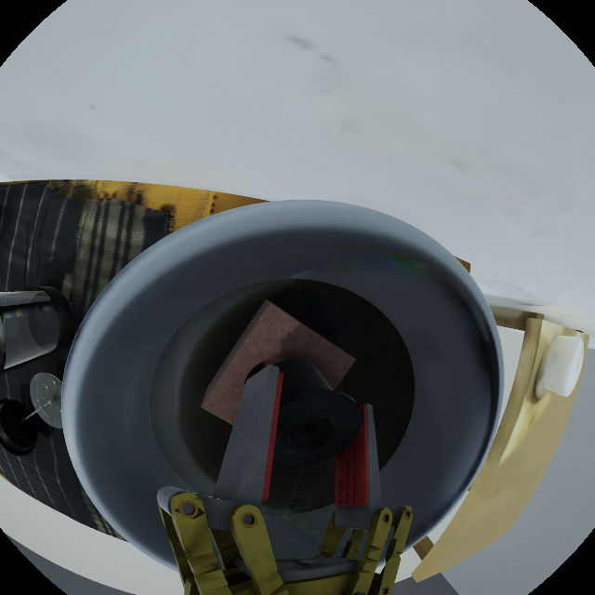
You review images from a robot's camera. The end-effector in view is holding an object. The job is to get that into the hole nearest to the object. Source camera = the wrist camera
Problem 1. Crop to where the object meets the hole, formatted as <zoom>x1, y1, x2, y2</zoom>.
<zoom>210, 280, 370, 440</zoom>
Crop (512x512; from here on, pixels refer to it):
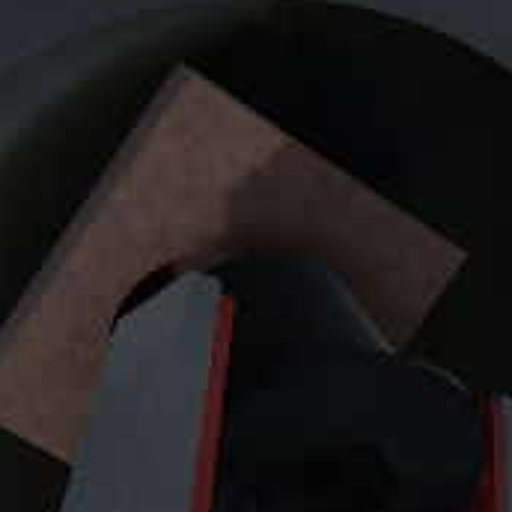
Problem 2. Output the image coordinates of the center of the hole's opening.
(214, 352)
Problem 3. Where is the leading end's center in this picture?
(259, 330)
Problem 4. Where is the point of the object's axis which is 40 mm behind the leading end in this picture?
(316, 476)
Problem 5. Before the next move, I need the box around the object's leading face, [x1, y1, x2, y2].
[164, 249, 348, 400]
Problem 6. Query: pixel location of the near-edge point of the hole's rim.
(175, 259)
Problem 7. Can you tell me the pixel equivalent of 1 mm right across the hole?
4.9
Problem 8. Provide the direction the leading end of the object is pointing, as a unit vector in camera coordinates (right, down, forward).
[-0.24, -0.30, 0.92]
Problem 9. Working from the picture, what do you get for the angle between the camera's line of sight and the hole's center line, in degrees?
24°
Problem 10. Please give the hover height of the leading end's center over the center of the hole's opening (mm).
7.0 mm
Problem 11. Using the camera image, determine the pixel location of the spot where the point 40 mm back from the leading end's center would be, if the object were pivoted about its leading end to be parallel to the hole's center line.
(307, 424)
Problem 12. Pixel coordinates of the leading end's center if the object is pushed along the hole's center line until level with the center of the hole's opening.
(252, 317)
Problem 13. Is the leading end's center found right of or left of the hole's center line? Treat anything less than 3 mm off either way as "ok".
Right
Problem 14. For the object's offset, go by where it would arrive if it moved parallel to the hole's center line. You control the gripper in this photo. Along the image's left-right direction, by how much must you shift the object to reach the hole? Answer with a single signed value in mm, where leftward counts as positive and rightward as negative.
+9.9 mm
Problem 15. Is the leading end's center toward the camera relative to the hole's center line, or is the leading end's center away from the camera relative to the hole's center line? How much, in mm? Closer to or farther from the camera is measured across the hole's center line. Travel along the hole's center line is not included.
Toward, 3.9 mm
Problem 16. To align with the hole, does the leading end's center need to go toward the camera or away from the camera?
Away
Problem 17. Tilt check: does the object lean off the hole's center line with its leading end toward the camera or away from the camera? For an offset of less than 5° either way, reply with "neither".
Toward
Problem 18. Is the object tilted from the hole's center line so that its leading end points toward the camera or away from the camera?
Toward
